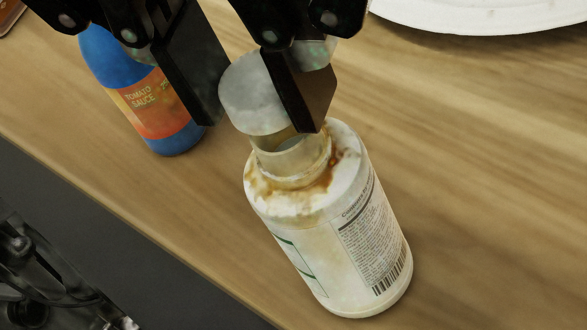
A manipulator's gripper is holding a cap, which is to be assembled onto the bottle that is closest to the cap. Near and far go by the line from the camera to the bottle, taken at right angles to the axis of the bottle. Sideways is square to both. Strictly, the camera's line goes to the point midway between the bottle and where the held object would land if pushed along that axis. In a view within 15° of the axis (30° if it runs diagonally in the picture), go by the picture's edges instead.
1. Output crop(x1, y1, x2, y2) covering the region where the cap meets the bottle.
crop(210, 60, 350, 200)
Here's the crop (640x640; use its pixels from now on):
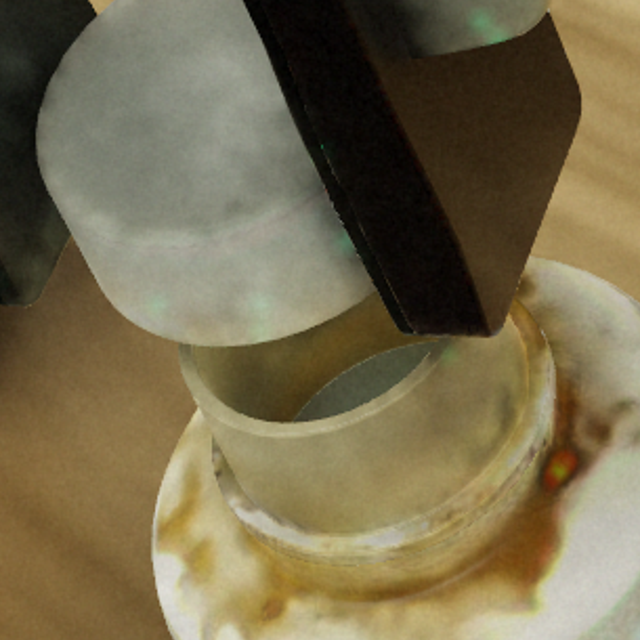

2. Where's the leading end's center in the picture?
[274, 191]

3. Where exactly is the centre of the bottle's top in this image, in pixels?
[322, 308]

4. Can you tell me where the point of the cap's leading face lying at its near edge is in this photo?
[343, 317]

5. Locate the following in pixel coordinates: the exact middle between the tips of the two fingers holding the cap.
[270, 220]

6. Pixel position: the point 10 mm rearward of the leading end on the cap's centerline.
[221, 96]

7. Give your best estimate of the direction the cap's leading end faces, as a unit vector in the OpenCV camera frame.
[0.33, 0.58, 0.75]

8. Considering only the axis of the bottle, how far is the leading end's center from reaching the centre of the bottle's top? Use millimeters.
5.0 mm

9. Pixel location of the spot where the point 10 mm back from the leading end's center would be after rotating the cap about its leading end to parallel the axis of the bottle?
[221, 96]

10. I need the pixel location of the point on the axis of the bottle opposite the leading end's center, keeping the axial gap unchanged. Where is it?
[297, 262]

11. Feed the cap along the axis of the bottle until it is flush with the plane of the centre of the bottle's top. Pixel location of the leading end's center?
[299, 237]

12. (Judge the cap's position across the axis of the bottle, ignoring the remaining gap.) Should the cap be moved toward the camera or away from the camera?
toward the camera
